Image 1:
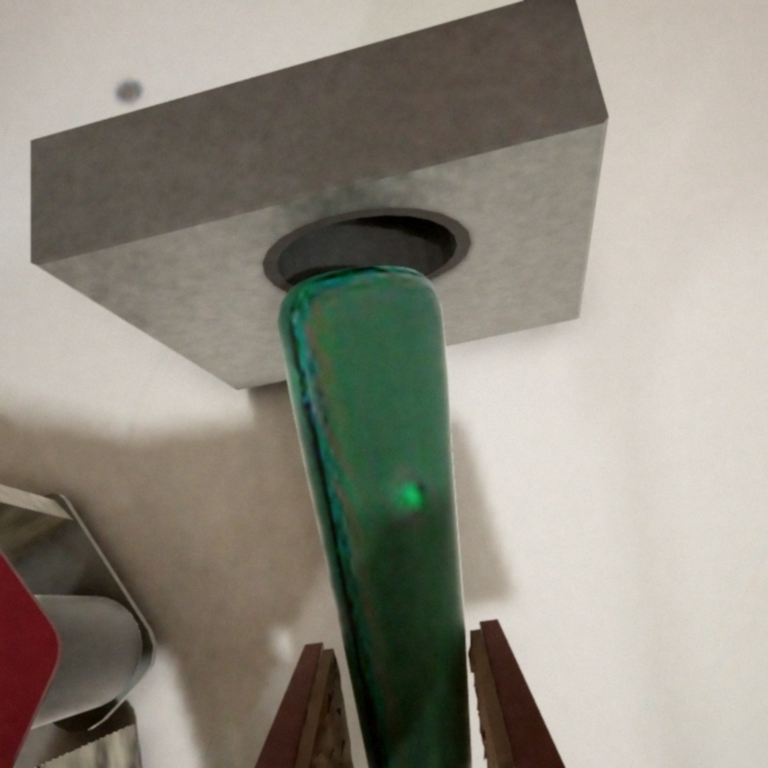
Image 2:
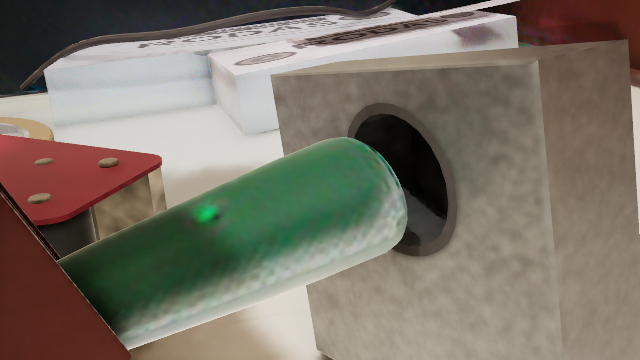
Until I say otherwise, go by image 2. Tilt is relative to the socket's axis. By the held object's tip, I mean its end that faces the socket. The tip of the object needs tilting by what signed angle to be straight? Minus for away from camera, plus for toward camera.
-3°
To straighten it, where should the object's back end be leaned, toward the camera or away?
It should be leaned toward the camera.
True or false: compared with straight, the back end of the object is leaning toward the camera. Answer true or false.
false
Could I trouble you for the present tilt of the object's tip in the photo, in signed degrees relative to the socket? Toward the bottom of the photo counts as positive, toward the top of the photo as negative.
-5°
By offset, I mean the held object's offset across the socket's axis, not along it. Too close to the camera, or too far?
Too far.
